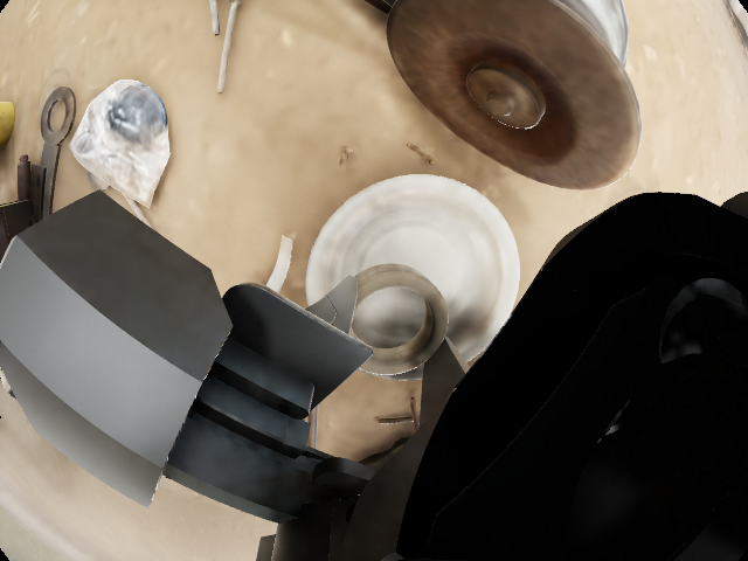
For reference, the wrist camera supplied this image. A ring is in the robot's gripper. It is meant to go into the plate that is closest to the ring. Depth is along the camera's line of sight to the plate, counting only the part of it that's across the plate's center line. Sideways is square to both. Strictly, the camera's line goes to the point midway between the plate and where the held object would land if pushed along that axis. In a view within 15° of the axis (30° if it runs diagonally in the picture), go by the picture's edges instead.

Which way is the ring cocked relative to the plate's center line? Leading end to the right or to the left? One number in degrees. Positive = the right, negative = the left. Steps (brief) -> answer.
Leading end at (388, 314)
10 mm back along its center line: (392, 324)
If it were straight, that would be at (390, 325)
The difference has a component of 1.6 px to the right
At about 2.31 px/mm, that's 1.6 / 2.31 = 0.7 mm
Its rear end leans asin(0.7 / 10) = 4° that way, so its leading end points to the left
Answer: -4
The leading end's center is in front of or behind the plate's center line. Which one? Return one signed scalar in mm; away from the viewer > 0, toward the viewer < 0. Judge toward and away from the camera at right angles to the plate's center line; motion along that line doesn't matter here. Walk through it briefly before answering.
Leading end at (388, 314), plate at (420, 290)
Gap along the axis ≈ 2.6 mm
Pushed straight in, it lands at (387, 312)
Its miss has a component of 7.7 px away from the viewer
Scale that way ≈ 1.93 px/mm
Offset = 7.7 / 1.93 = 4.0 mm
Answer: 4.0
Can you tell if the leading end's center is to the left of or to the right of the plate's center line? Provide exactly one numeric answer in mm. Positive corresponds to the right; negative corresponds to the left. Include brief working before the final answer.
Leading end at (388, 314), plate at (420, 290)
Gap along the axis ≈ 2.6 mm
Pushed straight in, it lands at (387, 312)
Its miss has a component of 38.2 px to the left
Scale that way ≈ 2.16 px/mm
Offset = 38.2 / 2.16 = 17.7 mm
Answer: -17.7
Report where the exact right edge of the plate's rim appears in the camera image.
(512, 252)
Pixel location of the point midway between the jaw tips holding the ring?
(391, 314)
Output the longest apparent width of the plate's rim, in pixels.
205
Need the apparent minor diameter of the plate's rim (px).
187
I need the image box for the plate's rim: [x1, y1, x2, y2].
[313, 183, 514, 375]
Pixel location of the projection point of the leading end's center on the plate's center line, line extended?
(421, 292)
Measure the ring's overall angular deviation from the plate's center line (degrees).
4
